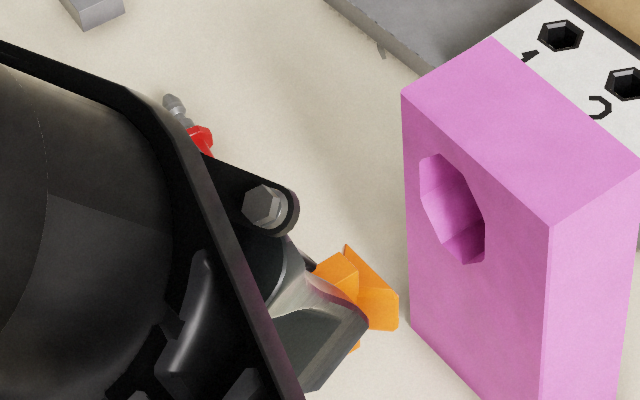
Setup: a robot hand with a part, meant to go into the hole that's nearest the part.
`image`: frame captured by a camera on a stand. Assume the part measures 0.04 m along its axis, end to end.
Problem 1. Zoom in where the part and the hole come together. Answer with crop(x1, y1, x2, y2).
crop(280, 120, 550, 390)
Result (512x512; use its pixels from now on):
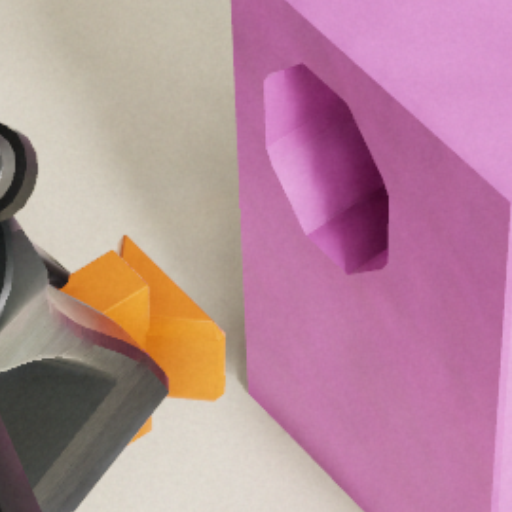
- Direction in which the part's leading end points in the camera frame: [0.80, -0.47, 0.37]

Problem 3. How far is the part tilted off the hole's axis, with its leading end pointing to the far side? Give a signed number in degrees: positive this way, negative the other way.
2

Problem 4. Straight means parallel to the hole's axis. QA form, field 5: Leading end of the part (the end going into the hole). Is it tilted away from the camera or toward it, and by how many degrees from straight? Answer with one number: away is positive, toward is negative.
2°
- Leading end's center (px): (176, 314)
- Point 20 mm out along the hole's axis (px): (192, 257)
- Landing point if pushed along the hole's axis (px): (326, 217)
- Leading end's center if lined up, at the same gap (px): (172, 269)

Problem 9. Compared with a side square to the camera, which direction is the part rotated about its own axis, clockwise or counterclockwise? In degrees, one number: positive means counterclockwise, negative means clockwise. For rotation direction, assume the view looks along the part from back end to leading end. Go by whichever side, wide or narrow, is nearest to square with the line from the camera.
32

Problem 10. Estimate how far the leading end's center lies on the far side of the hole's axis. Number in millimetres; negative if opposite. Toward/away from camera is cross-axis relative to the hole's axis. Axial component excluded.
7.1

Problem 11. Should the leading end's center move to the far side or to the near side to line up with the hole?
Near side
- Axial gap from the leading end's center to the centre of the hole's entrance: 22.8 mm
